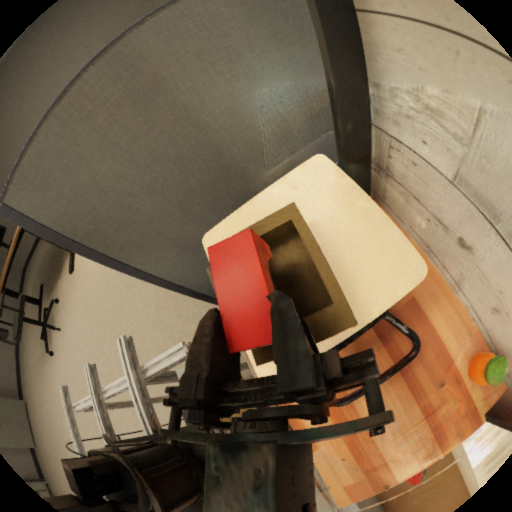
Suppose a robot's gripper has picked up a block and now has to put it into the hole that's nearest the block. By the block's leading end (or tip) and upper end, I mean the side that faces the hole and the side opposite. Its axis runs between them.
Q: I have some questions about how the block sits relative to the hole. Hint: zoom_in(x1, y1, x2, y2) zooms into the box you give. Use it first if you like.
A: zoom_in(90, 170, 330, 410)
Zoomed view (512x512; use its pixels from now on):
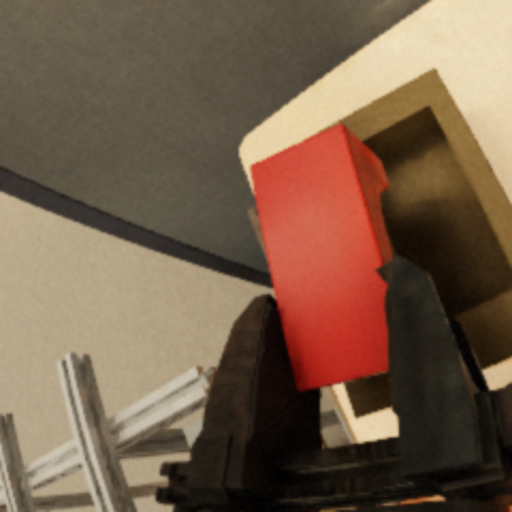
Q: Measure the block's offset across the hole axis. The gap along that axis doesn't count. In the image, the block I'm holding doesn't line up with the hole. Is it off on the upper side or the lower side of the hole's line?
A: lower
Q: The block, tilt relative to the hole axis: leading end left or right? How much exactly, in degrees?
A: 1° left
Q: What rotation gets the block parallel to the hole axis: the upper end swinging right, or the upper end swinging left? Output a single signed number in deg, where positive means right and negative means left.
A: -1
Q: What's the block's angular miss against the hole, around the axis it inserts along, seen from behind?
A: 6 degrees clockwise
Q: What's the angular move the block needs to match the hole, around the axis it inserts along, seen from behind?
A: 6 degrees counterclockwise
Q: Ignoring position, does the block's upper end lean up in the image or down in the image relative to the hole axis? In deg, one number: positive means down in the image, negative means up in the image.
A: +4
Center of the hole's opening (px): (423, 211)
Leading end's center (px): (365, 269)
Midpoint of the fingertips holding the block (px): (349, 302)
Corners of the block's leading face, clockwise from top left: (301, 194), (381, 160), (442, 355), (348, 381)
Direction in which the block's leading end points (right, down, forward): [0.38, 0.28, 0.88]
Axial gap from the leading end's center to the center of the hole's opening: 3.9 mm
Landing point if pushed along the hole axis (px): (370, 271)
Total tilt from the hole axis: 5°
